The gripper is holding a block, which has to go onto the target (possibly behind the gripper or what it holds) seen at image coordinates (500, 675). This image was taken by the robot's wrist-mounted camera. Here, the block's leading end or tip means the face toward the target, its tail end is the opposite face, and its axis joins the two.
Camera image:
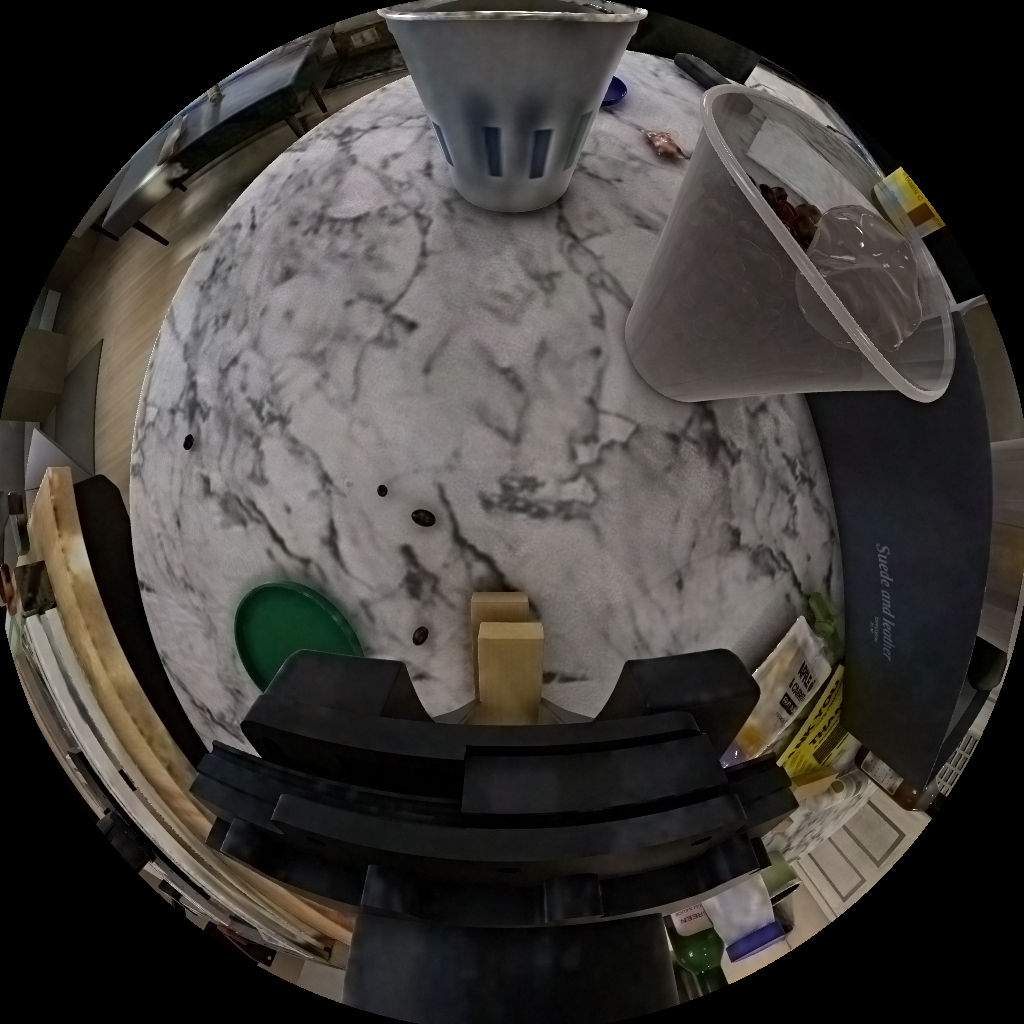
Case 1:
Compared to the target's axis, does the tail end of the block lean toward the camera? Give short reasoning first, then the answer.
If it were straight, the block would be seen about 34° from end-on
It's seen about 37° from end-on
Its tail end leans 37 - 34 = 3° away from the camera, so its leading end points toward the camera
=> no
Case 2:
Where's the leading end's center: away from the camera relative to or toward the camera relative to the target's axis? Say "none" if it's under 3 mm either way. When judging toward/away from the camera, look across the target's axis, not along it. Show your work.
Leading end at (510, 693), target at (500, 675)
Gap along the axis ≈ 7.0 mm
Pushed straight on, it lands at (510, 685)
Its miss has a component of 9.7 px away from the camera
Scale that way ≈ 1.76 px/mm
Offset = 9.7 / 1.76 = 5.5 mm
=> away
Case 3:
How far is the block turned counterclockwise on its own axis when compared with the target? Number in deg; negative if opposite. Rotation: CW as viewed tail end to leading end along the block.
-1
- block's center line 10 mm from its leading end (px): (510, 707)
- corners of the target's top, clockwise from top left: (469, 601), (529, 601), (527, 734), (476, 735)
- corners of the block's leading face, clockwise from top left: (480, 621), (541, 621), (534, 748), (484, 748)
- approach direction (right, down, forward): [-0.02, -0.09, 1.00]
